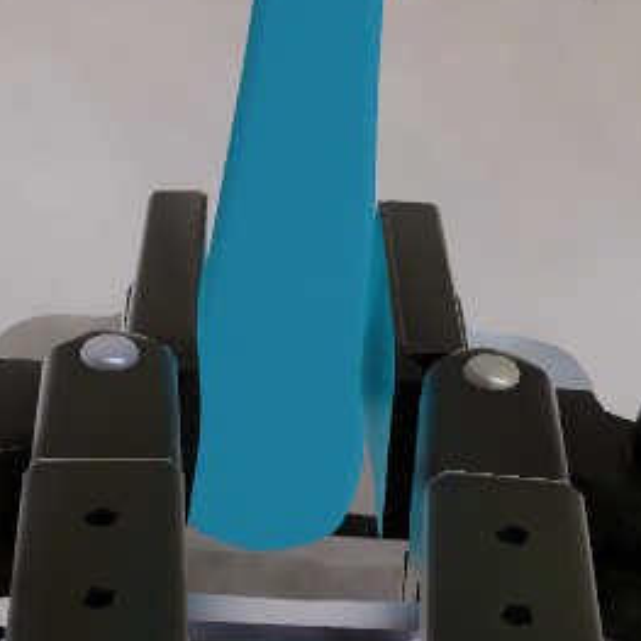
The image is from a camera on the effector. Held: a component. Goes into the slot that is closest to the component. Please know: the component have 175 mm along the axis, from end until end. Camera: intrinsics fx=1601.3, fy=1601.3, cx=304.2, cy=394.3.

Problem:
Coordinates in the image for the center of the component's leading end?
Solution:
(257, 541)
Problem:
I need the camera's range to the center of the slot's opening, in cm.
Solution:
22.1 cm
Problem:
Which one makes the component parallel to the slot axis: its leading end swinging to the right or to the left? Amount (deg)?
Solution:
1° right
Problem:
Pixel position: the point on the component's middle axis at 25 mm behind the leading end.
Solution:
(274, 380)
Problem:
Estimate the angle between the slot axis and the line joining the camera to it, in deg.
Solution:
67
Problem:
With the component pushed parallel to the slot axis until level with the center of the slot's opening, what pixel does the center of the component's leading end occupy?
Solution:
(256, 552)
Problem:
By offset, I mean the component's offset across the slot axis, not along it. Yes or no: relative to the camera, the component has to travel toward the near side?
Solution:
No
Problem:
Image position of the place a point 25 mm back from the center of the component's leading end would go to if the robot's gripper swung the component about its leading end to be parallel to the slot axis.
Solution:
(275, 359)
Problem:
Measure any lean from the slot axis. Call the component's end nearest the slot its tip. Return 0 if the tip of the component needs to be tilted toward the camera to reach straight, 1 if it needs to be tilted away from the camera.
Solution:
0
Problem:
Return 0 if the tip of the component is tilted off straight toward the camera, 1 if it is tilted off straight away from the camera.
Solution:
1
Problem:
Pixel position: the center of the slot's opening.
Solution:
(304, 521)
